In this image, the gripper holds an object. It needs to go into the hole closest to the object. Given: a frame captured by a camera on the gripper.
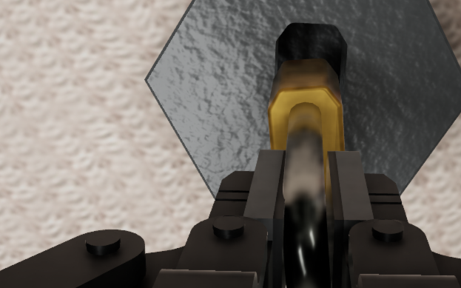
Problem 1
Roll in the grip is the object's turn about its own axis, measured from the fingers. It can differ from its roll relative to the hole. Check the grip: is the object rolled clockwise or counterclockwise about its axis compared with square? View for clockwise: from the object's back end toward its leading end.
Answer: Counterclockwise
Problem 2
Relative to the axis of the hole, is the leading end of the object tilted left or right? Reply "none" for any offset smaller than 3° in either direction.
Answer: none
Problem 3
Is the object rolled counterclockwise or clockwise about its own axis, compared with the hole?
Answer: Counterclockwise
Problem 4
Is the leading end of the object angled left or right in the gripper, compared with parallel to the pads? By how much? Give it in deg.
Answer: Left, 0.3°
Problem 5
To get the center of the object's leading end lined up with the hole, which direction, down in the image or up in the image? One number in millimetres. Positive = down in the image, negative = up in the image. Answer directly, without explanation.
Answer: -8.4
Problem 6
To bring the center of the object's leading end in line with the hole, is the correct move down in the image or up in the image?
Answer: Up
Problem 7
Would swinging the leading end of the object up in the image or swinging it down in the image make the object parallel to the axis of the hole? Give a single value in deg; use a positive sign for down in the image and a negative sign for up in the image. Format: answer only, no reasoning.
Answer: 1.2
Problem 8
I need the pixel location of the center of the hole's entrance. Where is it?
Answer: (309, 88)
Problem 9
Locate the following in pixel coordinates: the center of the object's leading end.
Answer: (308, 118)
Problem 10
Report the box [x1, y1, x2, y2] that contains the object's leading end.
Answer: [273, 57, 342, 176]
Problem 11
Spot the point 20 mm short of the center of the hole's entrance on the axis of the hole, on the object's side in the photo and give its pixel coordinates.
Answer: (309, 106)
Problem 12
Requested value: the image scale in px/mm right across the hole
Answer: 3.5
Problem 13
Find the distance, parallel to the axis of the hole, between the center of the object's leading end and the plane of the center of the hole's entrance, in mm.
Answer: Unclear when looking along the axis: roughly 0 to 10 mm. A side view would help.
